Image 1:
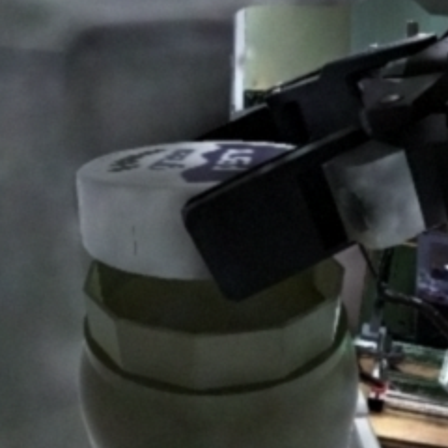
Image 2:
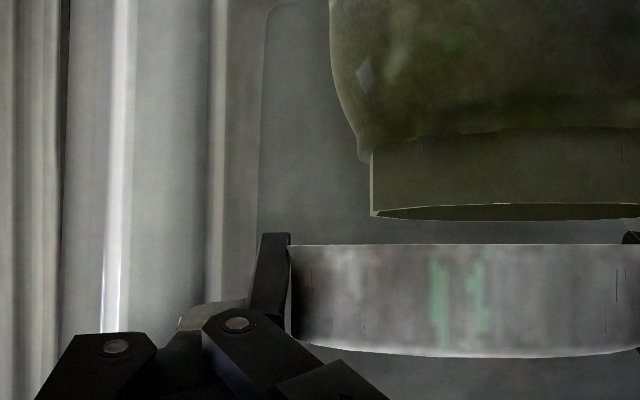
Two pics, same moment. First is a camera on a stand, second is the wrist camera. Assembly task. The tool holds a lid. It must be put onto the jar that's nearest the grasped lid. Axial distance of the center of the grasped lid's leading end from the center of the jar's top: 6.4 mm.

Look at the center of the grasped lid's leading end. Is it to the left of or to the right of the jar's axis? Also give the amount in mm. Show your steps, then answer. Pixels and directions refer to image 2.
Leading end at [459, 244], jar at [523, 215]
Gap along the axis ≈ 6.4 mm
Pushed straight on, it lands at [459, 214]
Its miss has a component of 64.0 px to the left
Scale that way ≈ 4.73 px/mm
Offset = 64.0 / 4.73 = 13.5 mm
Final answer: left, 13.5 mm
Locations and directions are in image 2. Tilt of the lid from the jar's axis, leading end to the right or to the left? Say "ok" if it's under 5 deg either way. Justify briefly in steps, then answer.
Leading end at [459, 244]
10 mm back along its center line: [460, 291]
If it were straight, that would be at [459, 291]
The difference has a component of 0.1 px to the right
At about 4.75 px/mm, that's 0.1 / 4.75 = 0.0 mm
Its rear end leans asin(0.0 / 10) = 0° that way
Final answer: ok
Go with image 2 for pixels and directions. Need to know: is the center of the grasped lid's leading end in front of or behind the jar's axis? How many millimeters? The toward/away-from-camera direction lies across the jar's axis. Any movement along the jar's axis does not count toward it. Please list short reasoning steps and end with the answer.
Image 2: leading end at [459, 244], jar at [523, 215]
Image 1: leading end at [214, 222], jar at [213, 263]
Let g be the gap along the axis, d the offset away from image 2's camera, and s the offset to the right in image 2
s ≈ -13.5 mm
In image 2 it looks 6.2 mm out along the axis: 1.0 g + 0.05 d = 6.2
In image 1 it looks 0.8 mm across the axis (right is positive): -0.95 d + 0.32 s = 0.8
Solving: g = 6.5 mm, d = -5.4 mm
Final answer: in front, 5.4 mm
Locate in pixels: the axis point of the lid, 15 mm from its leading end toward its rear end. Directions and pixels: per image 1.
[214, 170]
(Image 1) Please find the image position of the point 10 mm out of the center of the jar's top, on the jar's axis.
[212, 226]
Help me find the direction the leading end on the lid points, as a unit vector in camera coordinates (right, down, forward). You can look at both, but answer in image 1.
[-0.03, 0.90, 0.42]
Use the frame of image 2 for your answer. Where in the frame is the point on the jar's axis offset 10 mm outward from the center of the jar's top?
[523, 261]
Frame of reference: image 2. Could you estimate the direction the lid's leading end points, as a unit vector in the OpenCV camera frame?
[0.00, -1.00, 0.07]
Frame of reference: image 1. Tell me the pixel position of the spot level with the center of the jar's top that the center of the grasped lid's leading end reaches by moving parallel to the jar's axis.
[215, 243]
